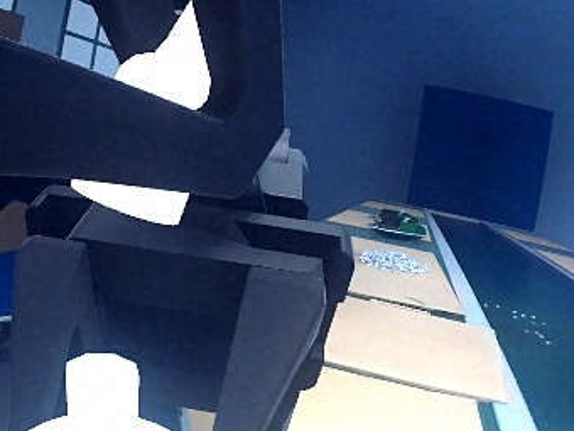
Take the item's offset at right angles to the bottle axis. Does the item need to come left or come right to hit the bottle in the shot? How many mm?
Left, 2.1 mm
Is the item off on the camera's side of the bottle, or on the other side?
the camera's side
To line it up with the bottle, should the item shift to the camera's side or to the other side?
the other side
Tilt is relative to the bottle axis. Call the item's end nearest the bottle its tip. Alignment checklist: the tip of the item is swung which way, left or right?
left
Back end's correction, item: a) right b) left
b
